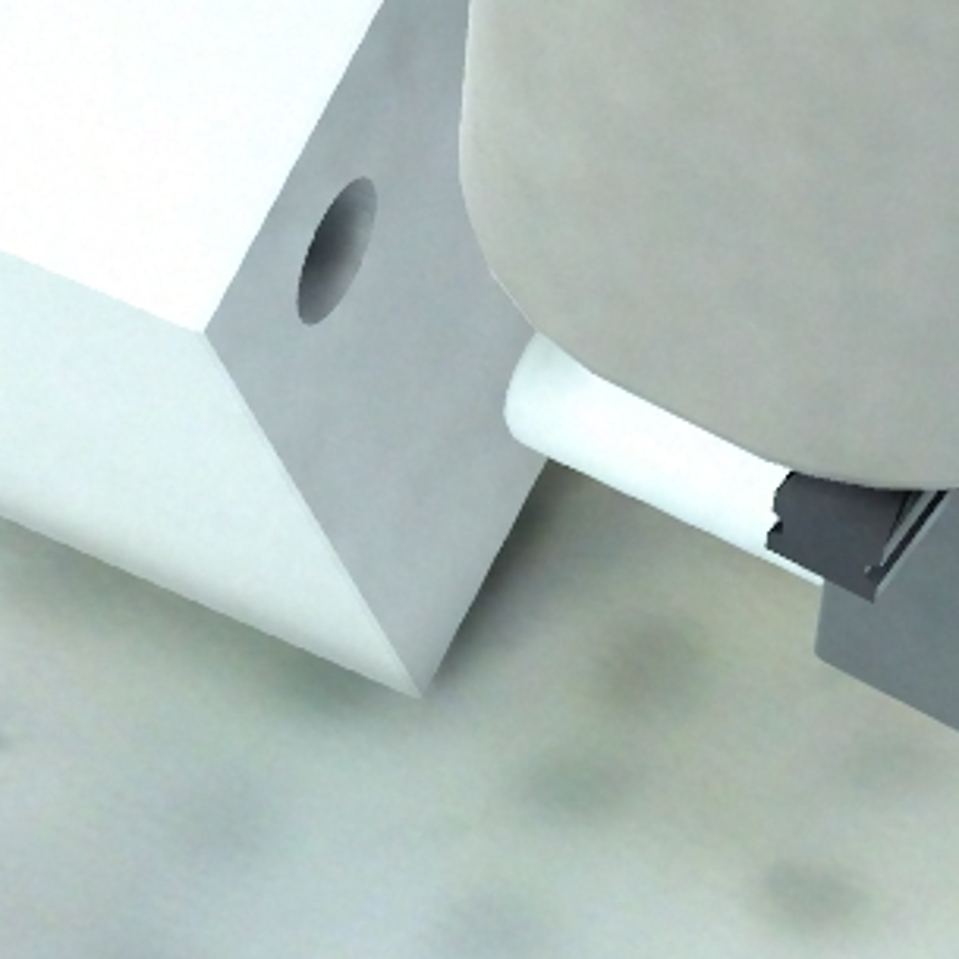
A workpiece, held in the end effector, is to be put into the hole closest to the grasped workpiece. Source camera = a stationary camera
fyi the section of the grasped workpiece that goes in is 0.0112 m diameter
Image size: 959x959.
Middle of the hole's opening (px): (337, 251)
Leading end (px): (529, 373)
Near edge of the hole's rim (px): (311, 240)
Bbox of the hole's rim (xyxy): [296, 176, 376, 325]
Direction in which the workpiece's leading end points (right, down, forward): [-0.87, -0.37, 0.33]

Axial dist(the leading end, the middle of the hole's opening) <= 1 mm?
No
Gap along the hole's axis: 16.4 mm
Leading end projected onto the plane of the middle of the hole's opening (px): (339, 293)

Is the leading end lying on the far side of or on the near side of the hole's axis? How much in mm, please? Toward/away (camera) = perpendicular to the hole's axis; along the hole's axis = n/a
4.0 mm to the far side

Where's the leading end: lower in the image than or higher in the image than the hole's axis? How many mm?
2.8 mm lower

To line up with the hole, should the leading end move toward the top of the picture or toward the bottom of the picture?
Up

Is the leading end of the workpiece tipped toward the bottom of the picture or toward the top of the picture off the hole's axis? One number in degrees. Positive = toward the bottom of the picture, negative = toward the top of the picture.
-0.6

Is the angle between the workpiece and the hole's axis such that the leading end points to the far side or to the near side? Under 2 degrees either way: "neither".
neither
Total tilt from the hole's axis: 0.8 degrees
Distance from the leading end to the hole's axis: 4.9 mm
